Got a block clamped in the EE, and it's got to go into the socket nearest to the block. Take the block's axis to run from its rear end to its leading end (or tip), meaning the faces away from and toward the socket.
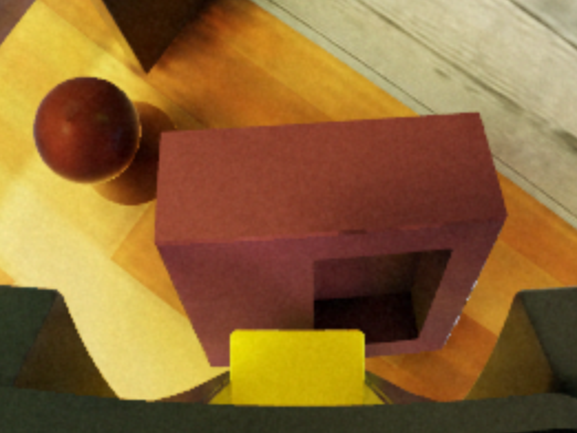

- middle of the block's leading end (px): (298, 343)
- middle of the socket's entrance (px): (374, 306)
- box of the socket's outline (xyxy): [312, 248, 453, 348]
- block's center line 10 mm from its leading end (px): (298, 381)
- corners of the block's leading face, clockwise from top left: (230, 329), (364, 329), (347, 353), (251, 352)
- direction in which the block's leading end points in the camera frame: [0.00, -0.90, 0.45]
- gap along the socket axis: 10.6 mm
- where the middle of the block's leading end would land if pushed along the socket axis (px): (296, 306)
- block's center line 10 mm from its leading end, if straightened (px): (301, 380)

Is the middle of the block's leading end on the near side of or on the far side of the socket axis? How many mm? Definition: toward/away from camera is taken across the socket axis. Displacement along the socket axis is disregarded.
5.7 mm to the near side

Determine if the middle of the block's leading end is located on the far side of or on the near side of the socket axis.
near side

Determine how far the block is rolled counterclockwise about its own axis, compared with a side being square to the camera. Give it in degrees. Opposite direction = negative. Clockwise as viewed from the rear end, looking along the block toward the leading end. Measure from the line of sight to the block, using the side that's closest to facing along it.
1

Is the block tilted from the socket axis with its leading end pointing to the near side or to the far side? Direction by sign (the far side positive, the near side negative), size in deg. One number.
-13

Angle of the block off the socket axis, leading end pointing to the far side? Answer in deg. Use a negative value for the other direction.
-13

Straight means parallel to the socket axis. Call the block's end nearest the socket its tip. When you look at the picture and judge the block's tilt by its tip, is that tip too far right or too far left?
The tip is too far right.

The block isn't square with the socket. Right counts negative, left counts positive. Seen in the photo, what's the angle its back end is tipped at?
5°
